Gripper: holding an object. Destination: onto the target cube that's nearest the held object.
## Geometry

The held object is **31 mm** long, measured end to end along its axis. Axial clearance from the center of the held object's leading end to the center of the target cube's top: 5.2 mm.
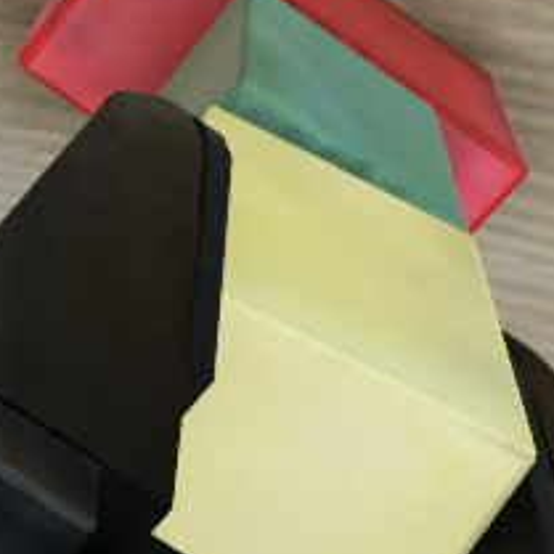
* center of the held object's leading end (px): [273, 282]
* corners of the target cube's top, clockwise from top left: [244, 76], [476, 239], [300, 430], [78, 279]
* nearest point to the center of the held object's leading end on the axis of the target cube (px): [273, 289]
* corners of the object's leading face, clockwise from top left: [211, 100], [476, 234], [331, 452], [81, 328]

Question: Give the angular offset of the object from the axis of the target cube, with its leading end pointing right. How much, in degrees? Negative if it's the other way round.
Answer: 0

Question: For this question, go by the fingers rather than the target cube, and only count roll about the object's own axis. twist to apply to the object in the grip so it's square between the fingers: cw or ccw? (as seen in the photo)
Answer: cw

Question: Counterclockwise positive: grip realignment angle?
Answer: -7°

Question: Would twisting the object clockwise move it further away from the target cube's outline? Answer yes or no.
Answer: No

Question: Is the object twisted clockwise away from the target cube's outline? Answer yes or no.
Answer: No
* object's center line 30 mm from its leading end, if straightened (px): [272, 510]
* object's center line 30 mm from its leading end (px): [273, 507]
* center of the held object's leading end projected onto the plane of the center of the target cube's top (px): [273, 253]

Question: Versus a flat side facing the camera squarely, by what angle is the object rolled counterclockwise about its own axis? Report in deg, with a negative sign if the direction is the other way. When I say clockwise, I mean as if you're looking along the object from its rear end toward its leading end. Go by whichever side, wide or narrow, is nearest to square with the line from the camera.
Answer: -28

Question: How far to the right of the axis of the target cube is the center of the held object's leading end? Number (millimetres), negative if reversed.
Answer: 0.0

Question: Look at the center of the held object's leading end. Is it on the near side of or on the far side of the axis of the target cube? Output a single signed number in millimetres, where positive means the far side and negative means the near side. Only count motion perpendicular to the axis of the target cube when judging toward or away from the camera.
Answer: -0.8

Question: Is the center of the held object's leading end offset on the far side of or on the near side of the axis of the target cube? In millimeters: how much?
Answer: near side, 0.8 mm
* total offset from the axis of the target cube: 0.8 mm
